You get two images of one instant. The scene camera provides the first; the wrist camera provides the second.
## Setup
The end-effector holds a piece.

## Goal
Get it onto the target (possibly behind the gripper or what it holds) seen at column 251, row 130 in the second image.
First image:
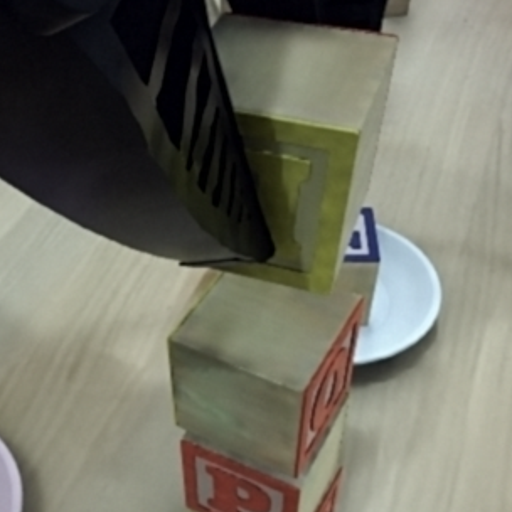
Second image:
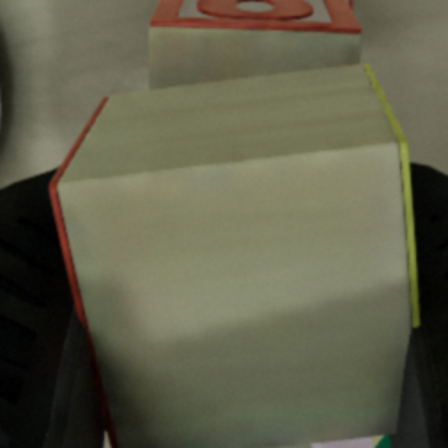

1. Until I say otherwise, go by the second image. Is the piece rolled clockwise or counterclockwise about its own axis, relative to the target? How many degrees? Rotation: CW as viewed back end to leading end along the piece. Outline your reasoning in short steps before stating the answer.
Across its leading end, its midline runs from [125, 213] to [380, 183]
Matched to the target, that would run from [123, 193] to [380, 203]
So it's rolled about 10° counterclockwise
Answer: 10° counterclockwise
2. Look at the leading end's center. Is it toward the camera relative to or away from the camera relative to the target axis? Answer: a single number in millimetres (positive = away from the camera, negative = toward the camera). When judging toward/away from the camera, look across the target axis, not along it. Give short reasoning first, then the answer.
The second image: leading end at [251, 198], target at [251, 130]
The first image: leading end at [269, 223], target at [267, 317]
Let g be the gap along the axis, d the offset away from the second image's camera, and s the offset to the right in the second image
s ≈ -0.1 mm
In the second image it looks 8.0 mm out along the axis: 0.32 g + 0.95 d = 8.0
In the first image it looks 16.6 mm out along the axis: 0.71 g + 0.25 d - 0.65 s = 16.6
Solving: g = 23.1 mm, d = 0.7 mm
Answer: 0.7
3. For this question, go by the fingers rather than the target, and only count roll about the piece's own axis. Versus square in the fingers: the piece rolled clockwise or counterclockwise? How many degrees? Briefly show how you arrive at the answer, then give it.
Across its leading end, its midline runs from [125, 213] to [380, 183]
Square in the fingers, that would run from [123, 198] to [380, 198]
So it's rolled about 7° counterclockwise
Answer: 7° counterclockwise
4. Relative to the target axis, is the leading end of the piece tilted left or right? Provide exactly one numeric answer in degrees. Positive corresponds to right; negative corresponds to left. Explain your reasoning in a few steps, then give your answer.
Leading end at [251, 198]
20 mm back along its center line: [249, 274]
If it were straight, that would be at [253, 279]
The difference has a component of 3.5 px left
At about 10.38 px/mm, that's 3.5 / 10.38 = 0.3 mm
Its back end leans asin(0.3 / 20) = 1° that way, so its leading end points right
Answer: 1
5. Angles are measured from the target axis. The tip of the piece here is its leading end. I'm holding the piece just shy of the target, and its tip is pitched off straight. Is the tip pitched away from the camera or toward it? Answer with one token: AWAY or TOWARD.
AWAY
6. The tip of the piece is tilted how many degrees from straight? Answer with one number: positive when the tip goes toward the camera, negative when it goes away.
-2°
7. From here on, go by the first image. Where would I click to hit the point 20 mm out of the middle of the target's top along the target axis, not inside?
[271, 237]
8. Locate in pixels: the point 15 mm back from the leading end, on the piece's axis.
[275, 148]
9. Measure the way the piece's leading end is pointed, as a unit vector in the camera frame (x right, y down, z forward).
[0.03, 0.66, 0.75]
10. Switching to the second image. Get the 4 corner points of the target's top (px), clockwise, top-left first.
[147, 20], [363, 28], [347, 231], [147, 225]
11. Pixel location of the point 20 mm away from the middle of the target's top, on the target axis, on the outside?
[252, 184]
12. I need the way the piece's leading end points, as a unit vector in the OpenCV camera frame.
[0.00, -0.35, 0.94]
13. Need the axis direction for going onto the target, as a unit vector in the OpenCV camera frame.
[-0.02, -0.37, 0.93]
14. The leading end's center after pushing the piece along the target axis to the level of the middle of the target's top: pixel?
[251, 134]
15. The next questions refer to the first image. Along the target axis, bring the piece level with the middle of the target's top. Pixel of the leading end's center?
[264, 315]
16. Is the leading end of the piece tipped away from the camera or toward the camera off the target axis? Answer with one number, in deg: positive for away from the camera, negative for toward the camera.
0
